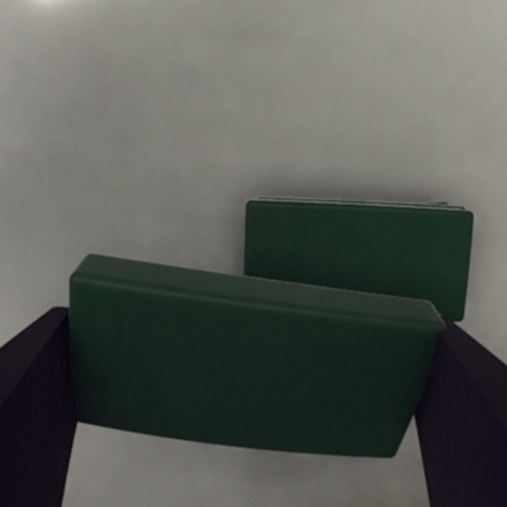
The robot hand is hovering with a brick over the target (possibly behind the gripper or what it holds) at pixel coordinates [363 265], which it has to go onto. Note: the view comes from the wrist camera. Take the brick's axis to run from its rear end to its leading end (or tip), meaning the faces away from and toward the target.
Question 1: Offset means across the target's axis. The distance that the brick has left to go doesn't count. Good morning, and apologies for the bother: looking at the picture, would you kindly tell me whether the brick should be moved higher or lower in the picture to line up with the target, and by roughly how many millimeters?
Higher, by 6.3 mm
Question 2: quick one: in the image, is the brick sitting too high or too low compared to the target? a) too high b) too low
b
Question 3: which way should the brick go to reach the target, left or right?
right
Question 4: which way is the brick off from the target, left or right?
left
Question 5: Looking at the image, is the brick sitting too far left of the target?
Yes
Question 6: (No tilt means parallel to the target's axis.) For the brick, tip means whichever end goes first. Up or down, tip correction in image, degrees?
Down 14°
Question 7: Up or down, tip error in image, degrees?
Up 14°
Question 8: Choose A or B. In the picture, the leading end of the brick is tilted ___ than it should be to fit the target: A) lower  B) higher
B
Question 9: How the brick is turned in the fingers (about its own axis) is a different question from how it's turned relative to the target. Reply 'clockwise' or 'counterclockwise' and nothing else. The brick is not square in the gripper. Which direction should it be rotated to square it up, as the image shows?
counterclockwise
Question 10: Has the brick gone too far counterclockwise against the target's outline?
No
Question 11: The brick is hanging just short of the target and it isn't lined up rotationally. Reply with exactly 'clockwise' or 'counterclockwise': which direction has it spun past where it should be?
clockwise
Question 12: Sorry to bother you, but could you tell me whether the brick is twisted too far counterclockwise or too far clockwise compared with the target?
Clockwise
